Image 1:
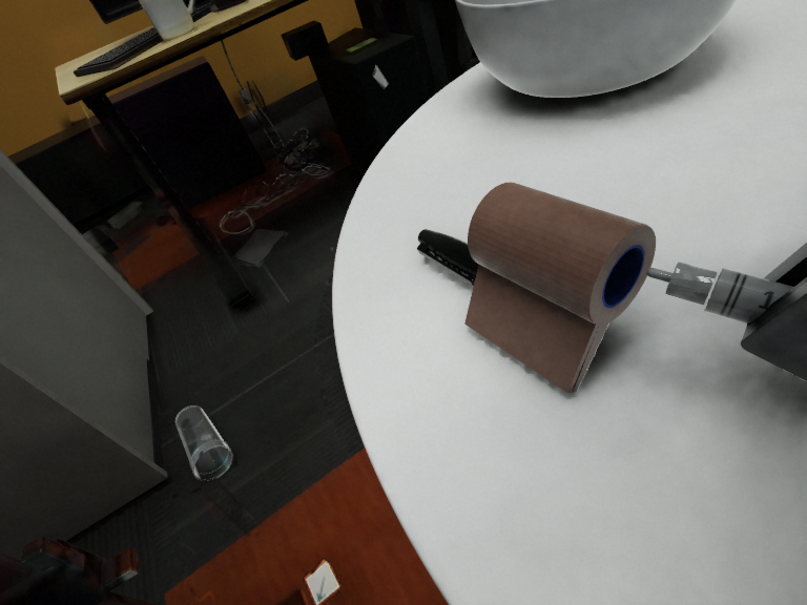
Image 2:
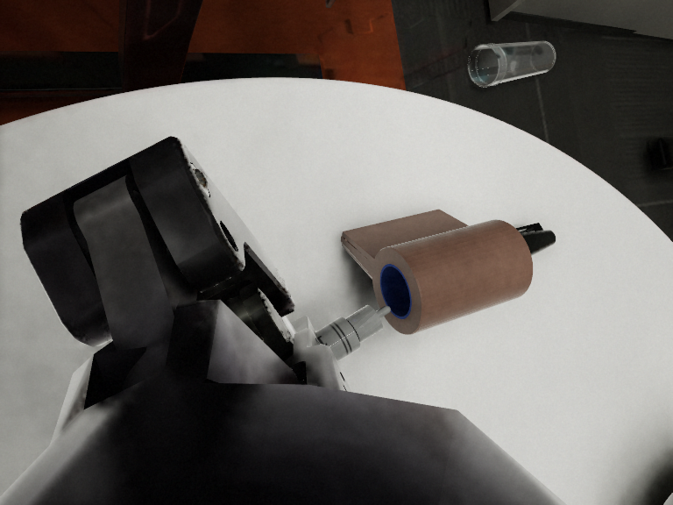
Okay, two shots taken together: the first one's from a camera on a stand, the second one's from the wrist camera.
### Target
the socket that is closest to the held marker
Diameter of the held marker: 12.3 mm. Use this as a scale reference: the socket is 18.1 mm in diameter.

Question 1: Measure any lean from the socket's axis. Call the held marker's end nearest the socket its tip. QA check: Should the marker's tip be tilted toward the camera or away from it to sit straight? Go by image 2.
The tip should be tilted 8° away from the camera.
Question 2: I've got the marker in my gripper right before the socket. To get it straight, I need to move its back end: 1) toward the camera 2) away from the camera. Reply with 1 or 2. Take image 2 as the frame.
1
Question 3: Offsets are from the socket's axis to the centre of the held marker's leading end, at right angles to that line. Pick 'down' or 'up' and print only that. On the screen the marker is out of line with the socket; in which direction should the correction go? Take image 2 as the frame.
up
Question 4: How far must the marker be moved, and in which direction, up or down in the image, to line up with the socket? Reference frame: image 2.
4.8 mm up
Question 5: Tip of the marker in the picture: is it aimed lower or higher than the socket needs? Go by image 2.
higher
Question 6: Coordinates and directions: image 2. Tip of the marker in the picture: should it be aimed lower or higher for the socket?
lower
